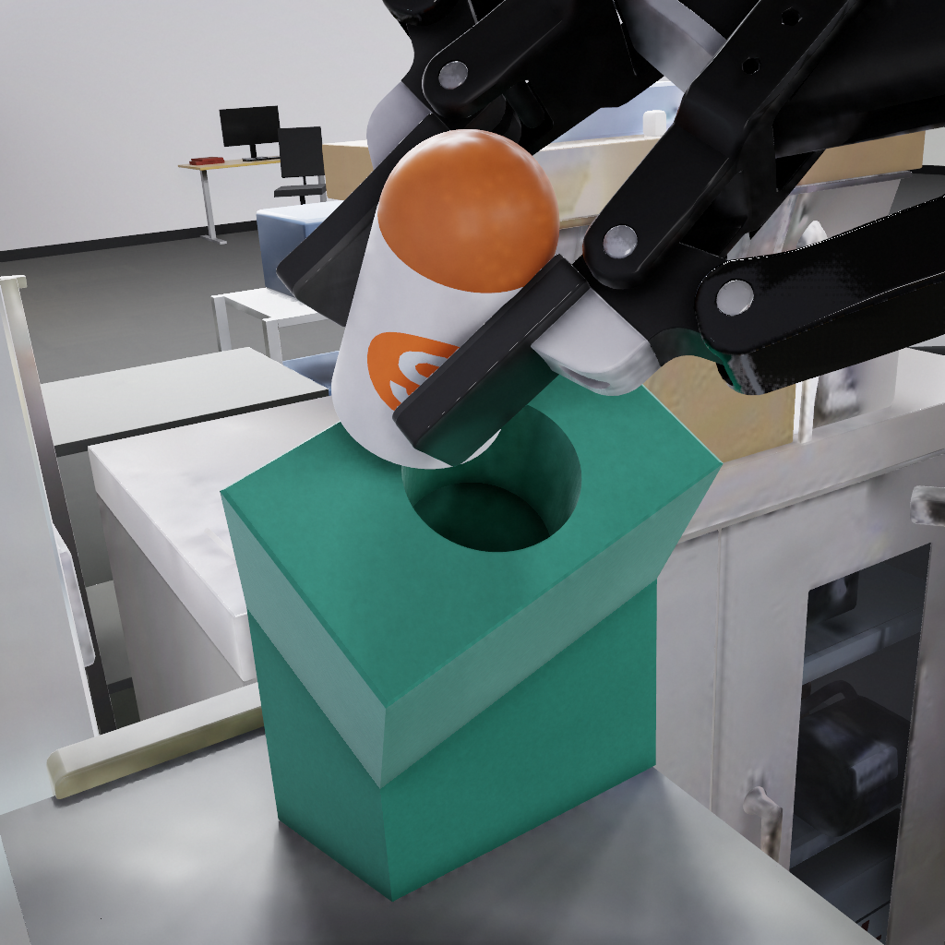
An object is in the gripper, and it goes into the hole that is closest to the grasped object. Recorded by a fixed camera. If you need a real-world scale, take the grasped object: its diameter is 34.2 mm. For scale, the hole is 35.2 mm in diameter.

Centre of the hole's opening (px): x=492, y=470
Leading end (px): x=418, y=398
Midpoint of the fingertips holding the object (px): x=364, y=369
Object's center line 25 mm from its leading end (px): x=443, y=311
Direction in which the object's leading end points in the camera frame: [-0.22, 0.56, 0.80]
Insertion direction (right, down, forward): [-0.09, 0.51, 0.86]
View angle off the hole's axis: 32 deg
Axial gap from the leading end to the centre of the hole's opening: 4.9 mm
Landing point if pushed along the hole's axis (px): x=417, y=412
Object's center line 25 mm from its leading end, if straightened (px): x=425, y=317
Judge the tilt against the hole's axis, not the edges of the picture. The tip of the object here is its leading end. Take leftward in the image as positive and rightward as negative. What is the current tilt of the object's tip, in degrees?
7°
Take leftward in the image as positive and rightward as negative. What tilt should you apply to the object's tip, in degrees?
-7°
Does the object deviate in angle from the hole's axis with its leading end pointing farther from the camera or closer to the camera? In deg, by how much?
5 deg closer
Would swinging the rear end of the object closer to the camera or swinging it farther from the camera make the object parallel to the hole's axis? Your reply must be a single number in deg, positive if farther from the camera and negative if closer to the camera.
-5
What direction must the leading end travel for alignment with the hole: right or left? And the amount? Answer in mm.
16.2 mm right
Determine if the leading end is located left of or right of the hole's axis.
Left
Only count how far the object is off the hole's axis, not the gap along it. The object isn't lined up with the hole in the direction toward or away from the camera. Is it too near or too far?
Too far
